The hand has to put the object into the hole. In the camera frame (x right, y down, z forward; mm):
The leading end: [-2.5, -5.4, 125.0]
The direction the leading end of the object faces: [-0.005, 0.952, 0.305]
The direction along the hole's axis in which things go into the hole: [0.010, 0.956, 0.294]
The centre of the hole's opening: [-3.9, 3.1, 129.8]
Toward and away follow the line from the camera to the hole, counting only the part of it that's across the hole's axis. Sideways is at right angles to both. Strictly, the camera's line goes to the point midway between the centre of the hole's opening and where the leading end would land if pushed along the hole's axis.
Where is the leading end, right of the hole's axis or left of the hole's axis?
Right

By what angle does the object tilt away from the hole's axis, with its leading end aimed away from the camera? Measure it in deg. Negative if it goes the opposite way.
1

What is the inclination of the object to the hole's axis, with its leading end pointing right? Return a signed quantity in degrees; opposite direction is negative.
-1

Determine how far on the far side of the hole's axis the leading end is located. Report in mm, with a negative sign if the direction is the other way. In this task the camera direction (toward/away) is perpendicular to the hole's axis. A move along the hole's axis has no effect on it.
-2.1
